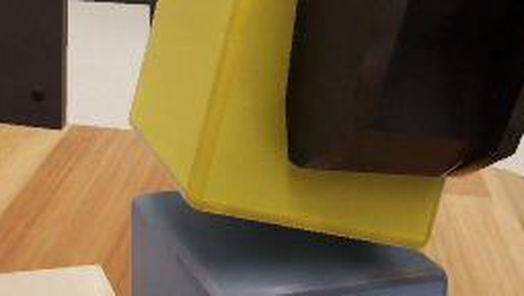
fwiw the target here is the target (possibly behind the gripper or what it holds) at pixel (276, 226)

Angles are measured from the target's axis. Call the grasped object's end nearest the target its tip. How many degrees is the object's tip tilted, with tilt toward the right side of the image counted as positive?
-12°

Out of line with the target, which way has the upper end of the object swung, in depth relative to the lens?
Away from the lens

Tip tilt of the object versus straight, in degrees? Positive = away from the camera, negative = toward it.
-6°

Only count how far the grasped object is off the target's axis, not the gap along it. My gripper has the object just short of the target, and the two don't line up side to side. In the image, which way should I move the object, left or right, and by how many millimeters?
Right, 2 mm
